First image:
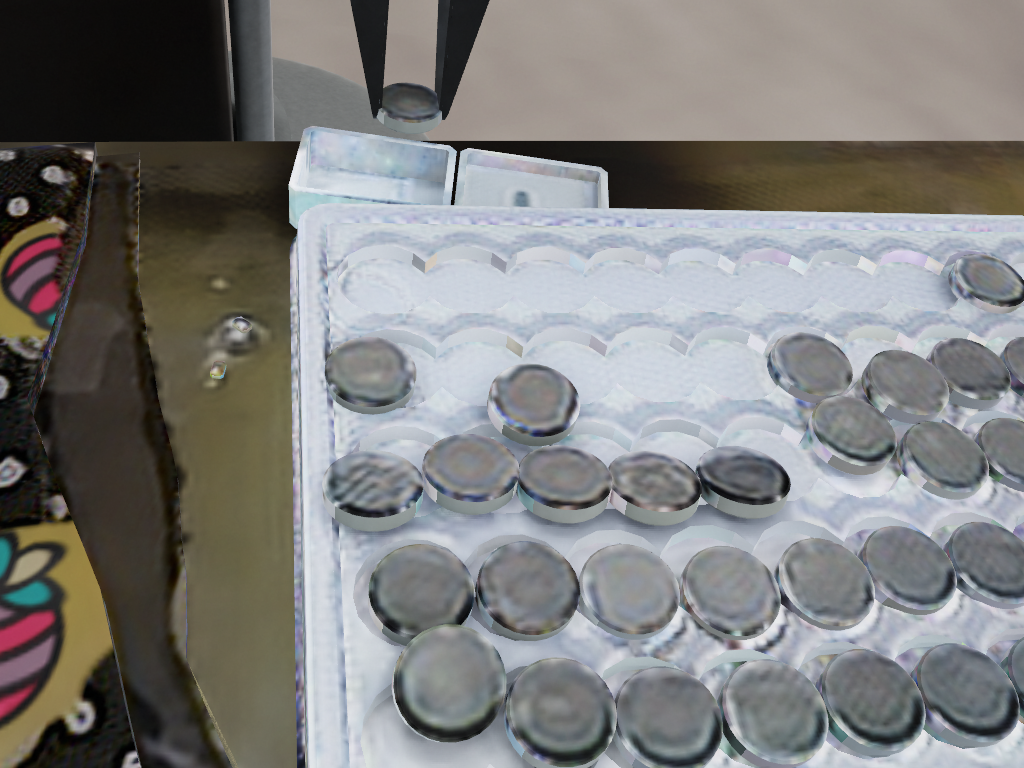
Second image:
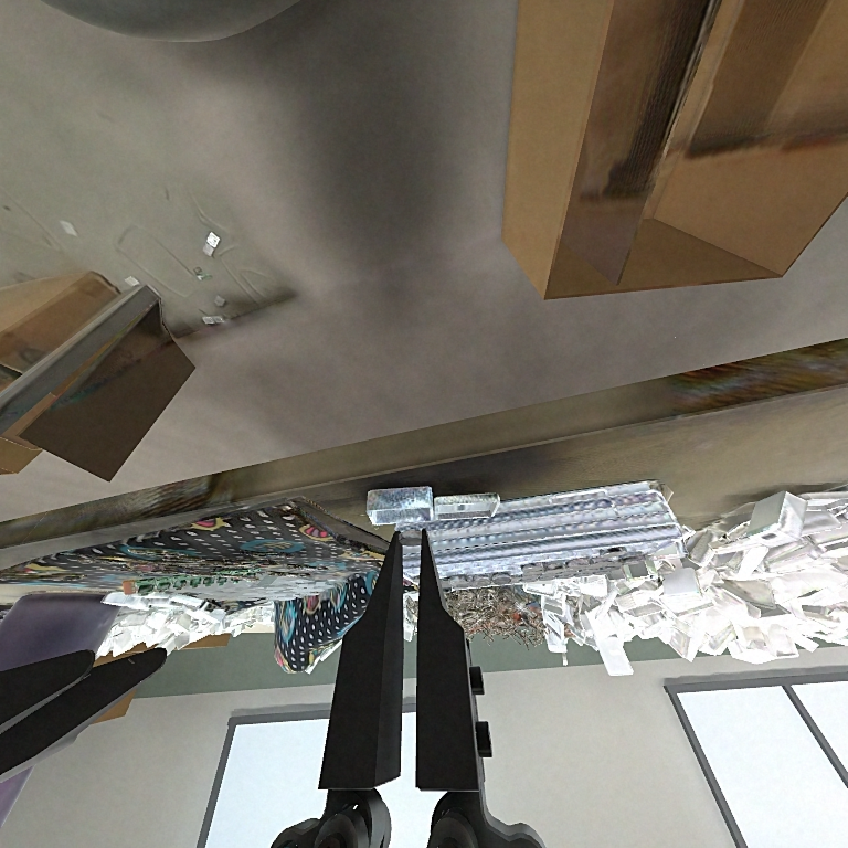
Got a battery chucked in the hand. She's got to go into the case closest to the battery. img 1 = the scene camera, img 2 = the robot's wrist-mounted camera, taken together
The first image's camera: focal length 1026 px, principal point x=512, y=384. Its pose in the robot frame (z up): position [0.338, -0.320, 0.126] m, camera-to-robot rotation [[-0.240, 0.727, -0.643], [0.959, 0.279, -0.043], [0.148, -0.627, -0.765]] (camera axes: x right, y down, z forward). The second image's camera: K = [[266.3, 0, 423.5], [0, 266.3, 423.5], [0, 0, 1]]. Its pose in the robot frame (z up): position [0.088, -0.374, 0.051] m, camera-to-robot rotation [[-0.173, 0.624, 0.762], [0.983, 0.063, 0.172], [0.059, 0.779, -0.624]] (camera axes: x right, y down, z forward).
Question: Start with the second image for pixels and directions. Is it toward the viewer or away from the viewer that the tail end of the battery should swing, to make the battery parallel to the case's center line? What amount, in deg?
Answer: 1.8° away

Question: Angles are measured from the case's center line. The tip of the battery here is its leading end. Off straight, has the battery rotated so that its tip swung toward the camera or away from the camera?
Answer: Away from the camera

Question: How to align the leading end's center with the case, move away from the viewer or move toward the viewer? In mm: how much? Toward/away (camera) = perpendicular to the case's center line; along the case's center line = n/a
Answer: 4.2 mm away

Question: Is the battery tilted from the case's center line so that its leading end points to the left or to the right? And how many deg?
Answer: 0.7° right

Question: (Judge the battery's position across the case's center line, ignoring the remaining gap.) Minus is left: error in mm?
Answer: 4.4 mm

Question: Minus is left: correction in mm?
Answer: -4.4 mm
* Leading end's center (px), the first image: x=408, y=116
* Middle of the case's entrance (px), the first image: x=375, y=167
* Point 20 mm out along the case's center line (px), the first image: x=381, y=68
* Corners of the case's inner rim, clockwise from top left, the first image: x=311, y=129, x=449, y=150, x=442, y=206, x=296, y=186
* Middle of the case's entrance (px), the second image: x=401, y=516
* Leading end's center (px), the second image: x=412, y=533
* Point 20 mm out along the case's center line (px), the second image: x=401, y=568
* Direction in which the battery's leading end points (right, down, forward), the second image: [-0.05, -0.76, 0.65]
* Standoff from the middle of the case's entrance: 8.7 mm
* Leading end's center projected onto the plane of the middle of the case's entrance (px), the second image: x=411, y=512
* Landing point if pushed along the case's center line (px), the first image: x=404, y=157

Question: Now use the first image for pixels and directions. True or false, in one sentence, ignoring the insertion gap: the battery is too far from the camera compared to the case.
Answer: True, it is too far from the camera.

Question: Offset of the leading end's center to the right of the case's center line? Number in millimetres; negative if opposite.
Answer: 4.9

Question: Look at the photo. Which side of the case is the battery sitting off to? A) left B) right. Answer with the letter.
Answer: B
